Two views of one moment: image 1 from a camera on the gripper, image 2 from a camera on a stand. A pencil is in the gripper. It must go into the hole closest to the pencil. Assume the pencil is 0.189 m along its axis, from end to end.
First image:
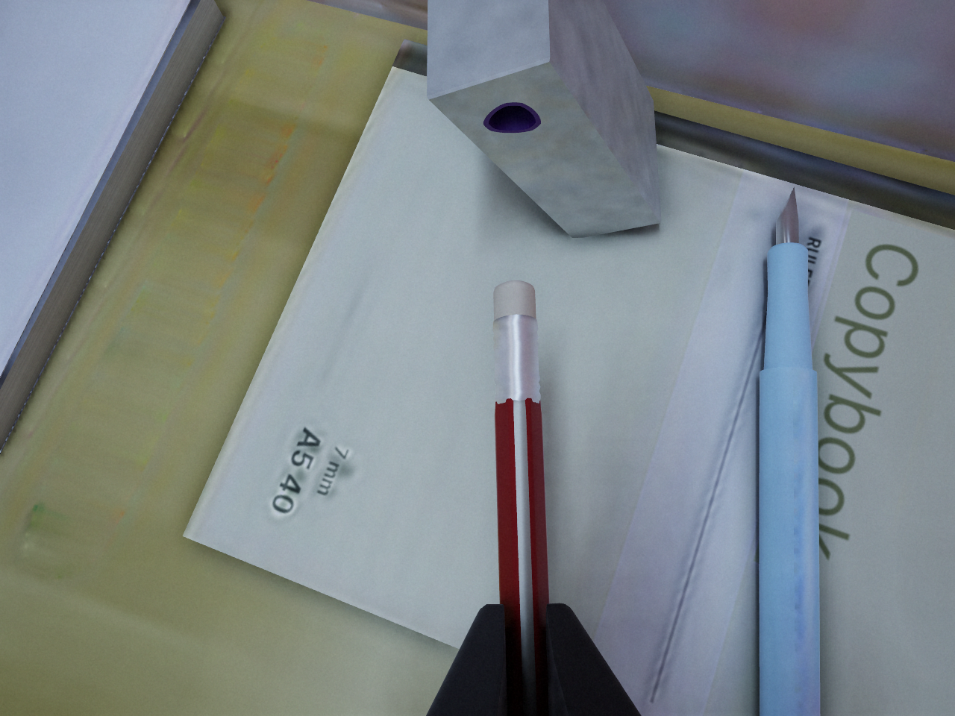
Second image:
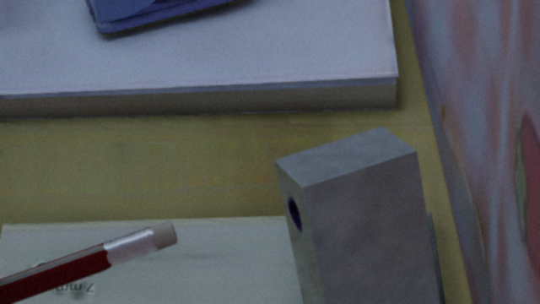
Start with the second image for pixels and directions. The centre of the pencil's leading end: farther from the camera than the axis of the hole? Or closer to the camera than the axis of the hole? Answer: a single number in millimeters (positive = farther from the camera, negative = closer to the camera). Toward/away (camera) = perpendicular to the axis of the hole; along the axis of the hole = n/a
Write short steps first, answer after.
The second image: leading end at [173, 230], hole at [295, 213]
The first image: leading end at [514, 285], hole at [512, 119]
Let g be the gap along the axis, d the offset away from the second image's camera, and s the offset downward in the second image
s ≈ -5.8 mm
In the second image it looks 32.0 mm out along the axis: 0.97 g + 0.24 d = 32.0
In the first image it looks -0.2 mm across the axis (right is positive): -0.64 d + 0.77 s = -0.2
Solving: g = 34.6 mm, d = -6.7 mm
So: -6.7
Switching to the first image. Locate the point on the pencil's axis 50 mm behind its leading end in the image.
[525, 612]
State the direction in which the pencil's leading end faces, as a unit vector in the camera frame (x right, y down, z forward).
[-0.02, -0.98, 0.20]
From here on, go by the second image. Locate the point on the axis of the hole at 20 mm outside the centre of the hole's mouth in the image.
[227, 235]
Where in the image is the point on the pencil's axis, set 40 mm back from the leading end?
[29, 282]
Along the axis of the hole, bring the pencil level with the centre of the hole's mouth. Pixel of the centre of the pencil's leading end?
[294, 191]
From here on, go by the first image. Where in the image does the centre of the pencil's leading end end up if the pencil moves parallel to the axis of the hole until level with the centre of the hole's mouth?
[510, 91]
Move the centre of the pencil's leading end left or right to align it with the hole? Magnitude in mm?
Right, 0.2 mm
